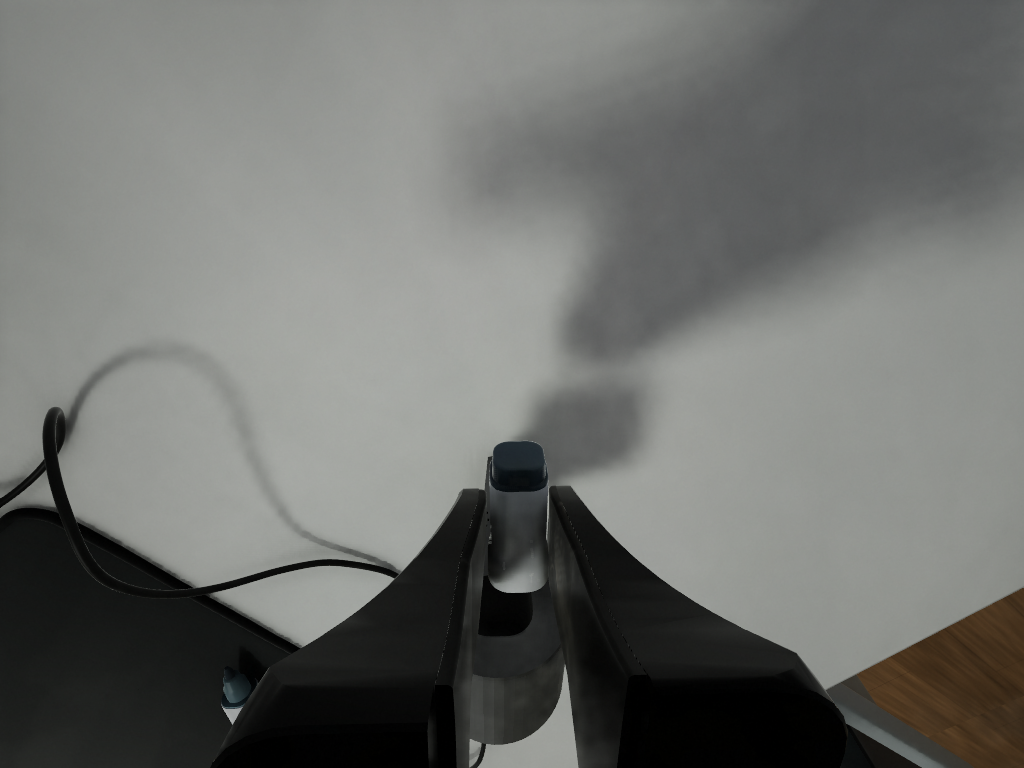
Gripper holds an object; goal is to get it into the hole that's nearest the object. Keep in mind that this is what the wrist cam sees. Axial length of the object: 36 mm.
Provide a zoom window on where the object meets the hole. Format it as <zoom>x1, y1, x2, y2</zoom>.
<zoom>360, 400, 640, 680</zoom>
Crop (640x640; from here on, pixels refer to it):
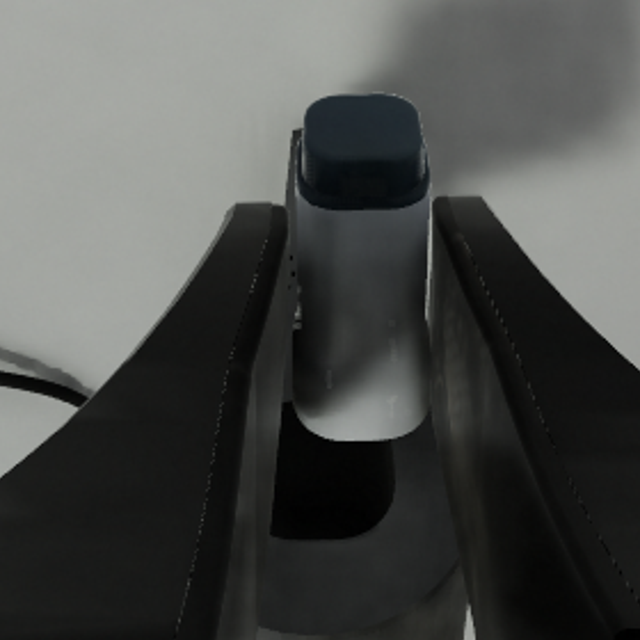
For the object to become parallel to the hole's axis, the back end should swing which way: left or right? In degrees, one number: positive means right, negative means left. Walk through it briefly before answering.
Leading end at (360,382)
30 mm back along its center line: (362,172)
If it were straight, that would be at (368,179)
The difference has a component of 5.6 px left
At about 9.92 px/mm, that's 5.6 / 9.92 = 0.6 mm
Its back end leans asin(0.6 / 30) = 1° that way, so its leading end points right
=> 1
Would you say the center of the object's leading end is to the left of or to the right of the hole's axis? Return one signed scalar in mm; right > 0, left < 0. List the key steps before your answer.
Leading end at (360,382), hole at (316,465)
Gap along the axis ≈ 14.7 mm
Pushed straight in, it lands at (357,465)
Its miss has a component of 41.4 px right
Scale that way ≈ 8.26 px/mm
Offset = 41.4 / 8.26 = 5.0 mm
=> 5.0
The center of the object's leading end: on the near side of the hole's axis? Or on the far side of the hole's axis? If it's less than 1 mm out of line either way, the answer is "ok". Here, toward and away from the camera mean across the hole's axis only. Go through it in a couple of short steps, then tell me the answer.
Leading end at (360,382), hole at (316,465)
Gap along the axis ≈ 14.7 mm
Pushed straight in, it lands at (357,465)
Its miss has a component of 0.7 px to the far side
Scale that way ≈ 7.48 px/mm
Offset = 0.7 / 7.48 = 0.1 mm
=> ok
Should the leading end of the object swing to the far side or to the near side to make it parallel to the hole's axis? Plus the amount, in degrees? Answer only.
2° to the far side
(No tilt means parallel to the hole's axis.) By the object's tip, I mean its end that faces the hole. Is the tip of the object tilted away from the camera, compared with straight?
No
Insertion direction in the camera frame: [-0.02, 0.88, 0.48]
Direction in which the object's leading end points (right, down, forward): [0.00, 0.89, 0.45]
